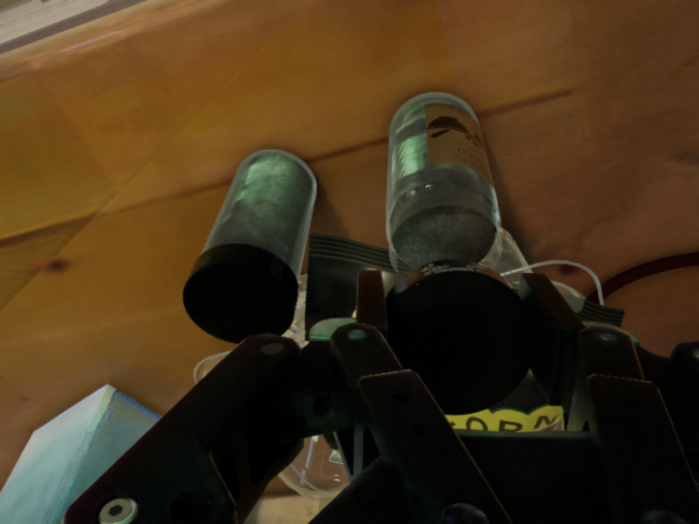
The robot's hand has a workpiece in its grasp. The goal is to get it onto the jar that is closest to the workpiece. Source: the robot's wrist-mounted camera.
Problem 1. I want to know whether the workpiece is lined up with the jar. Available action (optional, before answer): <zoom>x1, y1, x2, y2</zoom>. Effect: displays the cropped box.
<zoom>310, 100, 670, 460</zoom>
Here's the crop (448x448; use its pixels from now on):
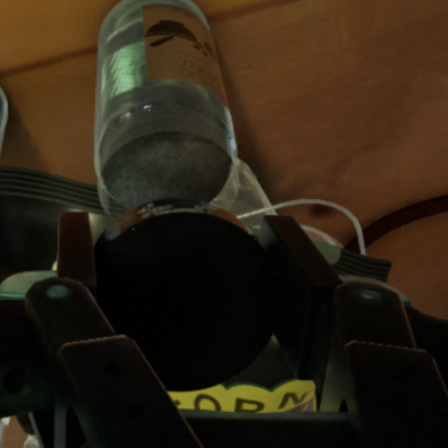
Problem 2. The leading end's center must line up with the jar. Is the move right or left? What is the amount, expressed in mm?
0 mm
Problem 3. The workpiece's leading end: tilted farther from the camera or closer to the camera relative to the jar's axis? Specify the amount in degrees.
Farther, 24 degrees
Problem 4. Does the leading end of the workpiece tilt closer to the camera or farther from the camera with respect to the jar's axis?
Farther
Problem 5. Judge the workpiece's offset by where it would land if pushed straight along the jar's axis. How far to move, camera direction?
2 mm toward the camera.
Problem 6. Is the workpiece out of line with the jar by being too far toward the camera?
No
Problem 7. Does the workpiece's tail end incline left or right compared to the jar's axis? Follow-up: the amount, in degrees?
Right, 5 degrees
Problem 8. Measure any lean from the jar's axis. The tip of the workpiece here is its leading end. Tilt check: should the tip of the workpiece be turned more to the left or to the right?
right
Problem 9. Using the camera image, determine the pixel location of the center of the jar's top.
(165, 170)
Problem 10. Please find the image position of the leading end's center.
(174, 284)
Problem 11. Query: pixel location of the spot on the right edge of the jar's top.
(230, 164)
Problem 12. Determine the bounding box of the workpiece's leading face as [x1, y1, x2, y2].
[83, 197, 267, 366]
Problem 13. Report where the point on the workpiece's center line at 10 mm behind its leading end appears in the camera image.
(180, 301)
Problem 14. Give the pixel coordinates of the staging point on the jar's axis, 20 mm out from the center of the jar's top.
(170, 215)
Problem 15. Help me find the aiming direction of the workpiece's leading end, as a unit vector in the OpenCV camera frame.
[0.05, -0.27, 0.96]
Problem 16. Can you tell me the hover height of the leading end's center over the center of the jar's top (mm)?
44 mm
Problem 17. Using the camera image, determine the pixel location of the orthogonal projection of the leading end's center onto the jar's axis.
(176, 280)
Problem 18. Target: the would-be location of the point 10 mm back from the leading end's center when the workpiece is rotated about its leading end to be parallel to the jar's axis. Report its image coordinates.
(177, 316)
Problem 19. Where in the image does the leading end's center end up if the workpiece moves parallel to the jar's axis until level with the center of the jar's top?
(164, 174)
